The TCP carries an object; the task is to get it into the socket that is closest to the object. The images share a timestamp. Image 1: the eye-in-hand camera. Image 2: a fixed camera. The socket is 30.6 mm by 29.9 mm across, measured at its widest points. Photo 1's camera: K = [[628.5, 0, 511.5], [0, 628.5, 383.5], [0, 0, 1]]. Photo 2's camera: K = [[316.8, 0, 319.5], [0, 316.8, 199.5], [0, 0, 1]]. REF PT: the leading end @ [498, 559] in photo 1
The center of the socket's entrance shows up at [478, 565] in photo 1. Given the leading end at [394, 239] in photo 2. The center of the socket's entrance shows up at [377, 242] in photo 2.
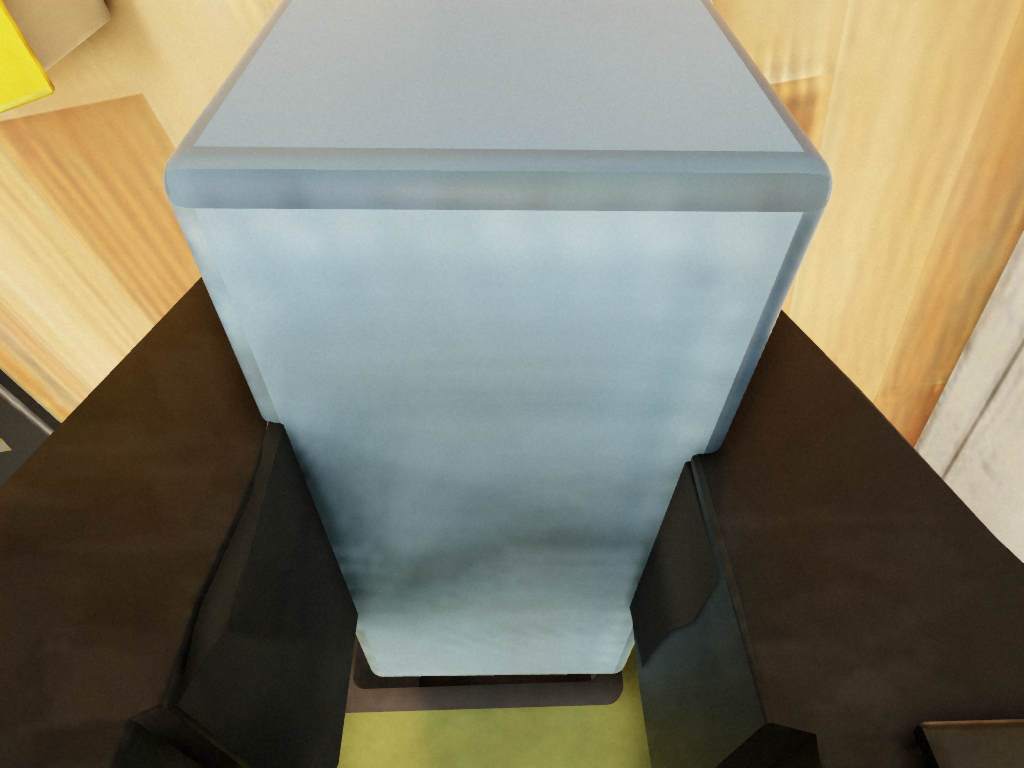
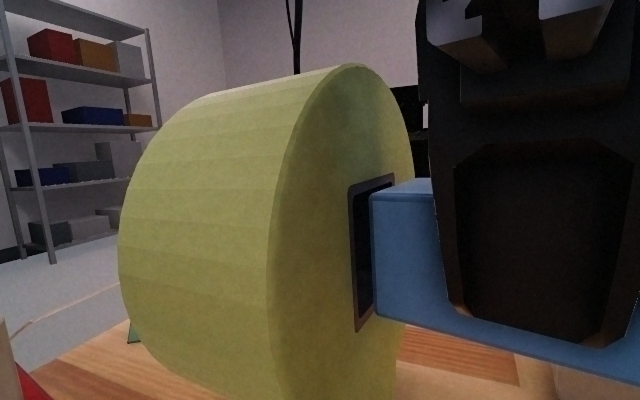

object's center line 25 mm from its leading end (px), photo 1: [500, 435]
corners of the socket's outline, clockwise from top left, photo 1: [385, 476], [581, 465], [601, 681], [350, 689]
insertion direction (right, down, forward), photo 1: [0.09, 0.67, 0.73]
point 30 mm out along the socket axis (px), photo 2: [503, 254]
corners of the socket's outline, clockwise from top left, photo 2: [352, 196], [392, 181], [395, 275], [358, 320]
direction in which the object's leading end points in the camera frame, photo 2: [-0.80, -0.04, 0.60]
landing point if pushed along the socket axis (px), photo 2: [372, 237]
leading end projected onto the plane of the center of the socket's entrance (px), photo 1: [502, 579]
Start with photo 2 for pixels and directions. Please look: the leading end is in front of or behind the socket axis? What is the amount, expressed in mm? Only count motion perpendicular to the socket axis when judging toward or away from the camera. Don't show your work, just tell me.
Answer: 4 mm in front
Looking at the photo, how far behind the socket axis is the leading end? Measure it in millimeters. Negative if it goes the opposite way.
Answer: -4
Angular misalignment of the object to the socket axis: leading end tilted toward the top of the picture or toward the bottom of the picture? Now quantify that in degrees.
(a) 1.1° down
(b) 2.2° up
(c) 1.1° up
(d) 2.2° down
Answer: b
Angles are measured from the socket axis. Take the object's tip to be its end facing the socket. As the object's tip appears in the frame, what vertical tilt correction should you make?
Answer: Tip tilted down
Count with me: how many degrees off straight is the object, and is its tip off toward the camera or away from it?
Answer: 6.0 degrees, away from the camera.
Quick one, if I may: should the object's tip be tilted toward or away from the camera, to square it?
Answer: Toward
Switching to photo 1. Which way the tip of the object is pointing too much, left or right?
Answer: It points too much to the left.
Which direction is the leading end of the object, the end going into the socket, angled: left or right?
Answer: left
